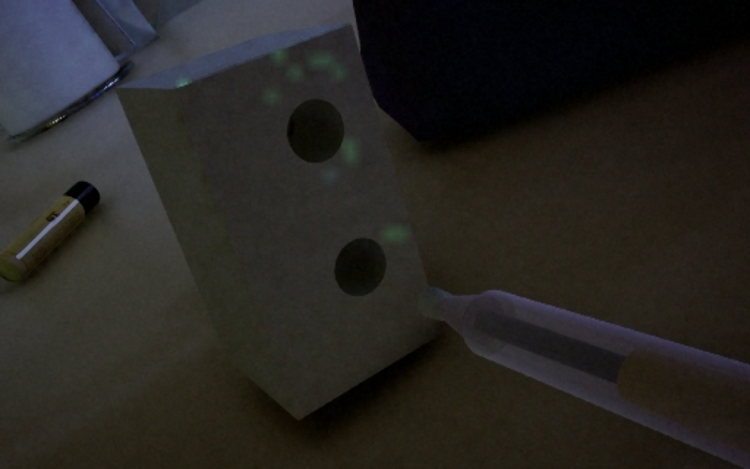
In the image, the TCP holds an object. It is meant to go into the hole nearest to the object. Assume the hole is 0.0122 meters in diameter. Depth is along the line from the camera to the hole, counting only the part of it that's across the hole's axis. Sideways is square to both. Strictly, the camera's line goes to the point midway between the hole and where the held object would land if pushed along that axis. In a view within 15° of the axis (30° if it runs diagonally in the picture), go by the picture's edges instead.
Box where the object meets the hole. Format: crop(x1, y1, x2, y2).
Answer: crop(260, 99, 630, 469)
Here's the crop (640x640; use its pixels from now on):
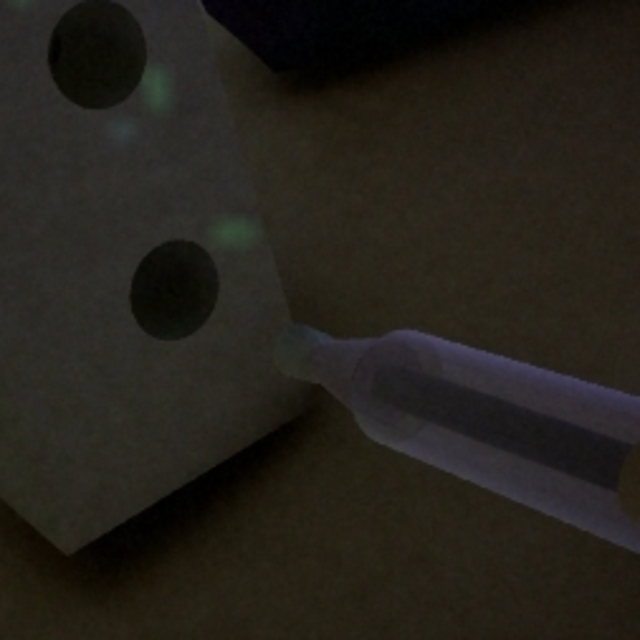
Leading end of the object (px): (295, 350)
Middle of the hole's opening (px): (175, 290)
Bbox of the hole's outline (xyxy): [129, 239, 219, 340]
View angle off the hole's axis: 32.5°
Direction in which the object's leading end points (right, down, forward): [-0.50, -0.13, 0.86]
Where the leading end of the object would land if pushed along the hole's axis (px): (147, 287)
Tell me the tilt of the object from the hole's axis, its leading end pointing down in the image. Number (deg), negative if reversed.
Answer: 1.8
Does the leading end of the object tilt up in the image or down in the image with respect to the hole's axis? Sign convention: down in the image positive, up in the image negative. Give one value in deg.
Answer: 1.8
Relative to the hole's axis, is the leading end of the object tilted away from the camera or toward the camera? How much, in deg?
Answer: Away, 2.1°
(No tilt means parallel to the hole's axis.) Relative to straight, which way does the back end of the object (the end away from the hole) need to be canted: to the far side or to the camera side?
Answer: Far side
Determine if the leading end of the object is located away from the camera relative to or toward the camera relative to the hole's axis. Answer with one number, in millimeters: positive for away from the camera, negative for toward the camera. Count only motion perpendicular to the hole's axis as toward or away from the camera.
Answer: -3.8
